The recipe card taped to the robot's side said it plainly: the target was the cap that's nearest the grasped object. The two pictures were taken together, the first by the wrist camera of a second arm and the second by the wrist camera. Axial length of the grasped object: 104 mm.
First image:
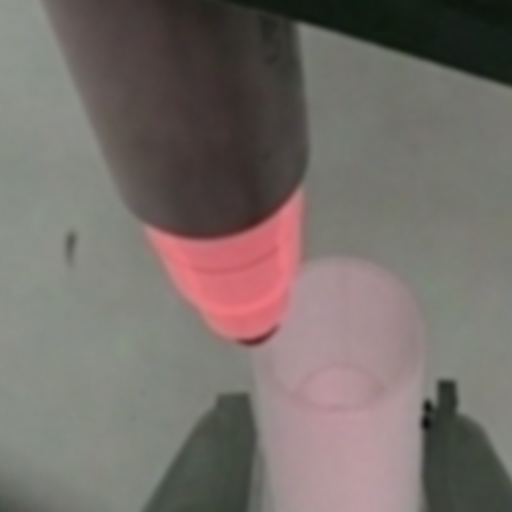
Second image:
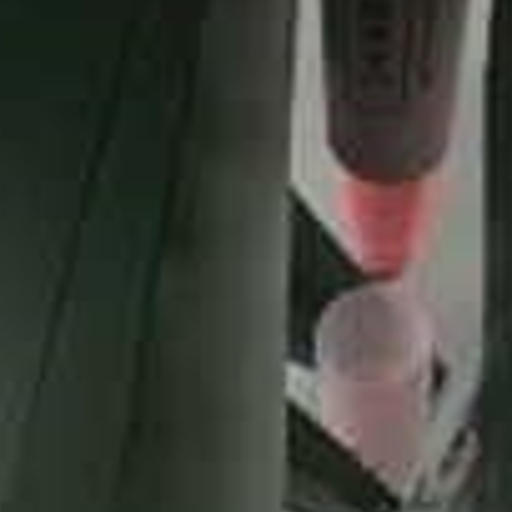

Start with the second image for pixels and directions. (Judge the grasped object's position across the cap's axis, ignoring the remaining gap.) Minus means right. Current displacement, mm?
-0.7 mm
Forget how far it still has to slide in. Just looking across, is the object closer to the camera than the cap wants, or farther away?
farther away
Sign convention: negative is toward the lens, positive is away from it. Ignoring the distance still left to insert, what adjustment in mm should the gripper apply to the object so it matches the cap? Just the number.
-5.6
